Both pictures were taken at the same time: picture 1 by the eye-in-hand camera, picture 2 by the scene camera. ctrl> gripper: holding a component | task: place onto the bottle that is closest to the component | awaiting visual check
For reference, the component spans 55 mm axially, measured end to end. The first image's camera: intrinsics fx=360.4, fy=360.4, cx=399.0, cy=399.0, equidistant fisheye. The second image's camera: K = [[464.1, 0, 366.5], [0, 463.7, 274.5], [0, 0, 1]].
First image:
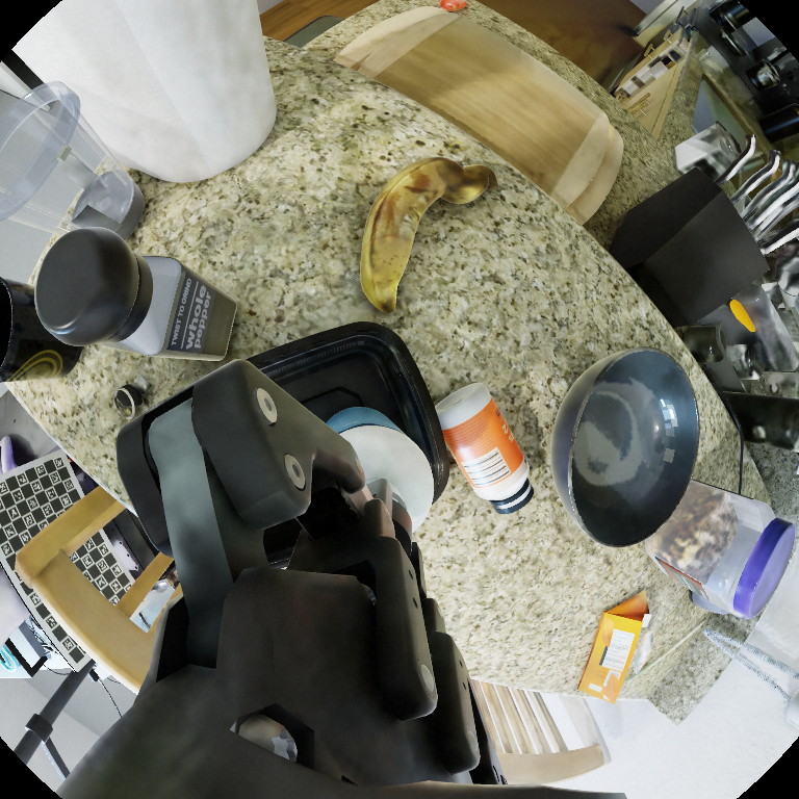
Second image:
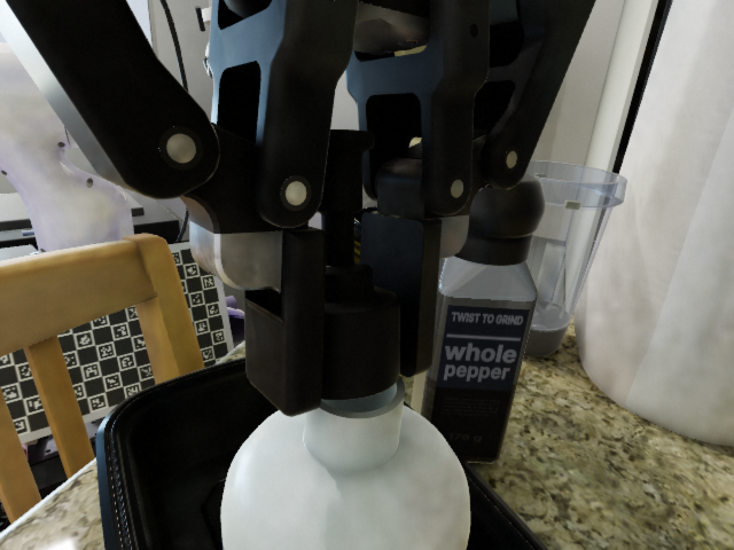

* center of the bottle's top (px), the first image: (379, 515)
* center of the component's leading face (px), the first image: (379, 526)
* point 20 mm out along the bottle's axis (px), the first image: (385, 535)
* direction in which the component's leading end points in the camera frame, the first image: [0.04, -0.10, 0.99]
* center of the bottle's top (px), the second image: (355, 384)
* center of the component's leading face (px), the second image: (341, 373)
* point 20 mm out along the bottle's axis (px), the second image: (360, 310)
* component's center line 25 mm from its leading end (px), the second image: (339, 270)
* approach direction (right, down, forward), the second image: [-0.06, 0.92, 0.39]
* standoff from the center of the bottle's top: 3 mm
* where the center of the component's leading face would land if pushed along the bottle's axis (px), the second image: (340, 384)
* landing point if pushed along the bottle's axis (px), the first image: (378, 523)
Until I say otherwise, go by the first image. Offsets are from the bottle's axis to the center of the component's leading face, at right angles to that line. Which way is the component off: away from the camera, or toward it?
away
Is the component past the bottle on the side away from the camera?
Yes
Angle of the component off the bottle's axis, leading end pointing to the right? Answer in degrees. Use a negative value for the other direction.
12
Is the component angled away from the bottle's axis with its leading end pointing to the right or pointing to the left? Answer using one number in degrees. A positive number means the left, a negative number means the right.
-12
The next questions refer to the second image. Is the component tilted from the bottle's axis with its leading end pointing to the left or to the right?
right
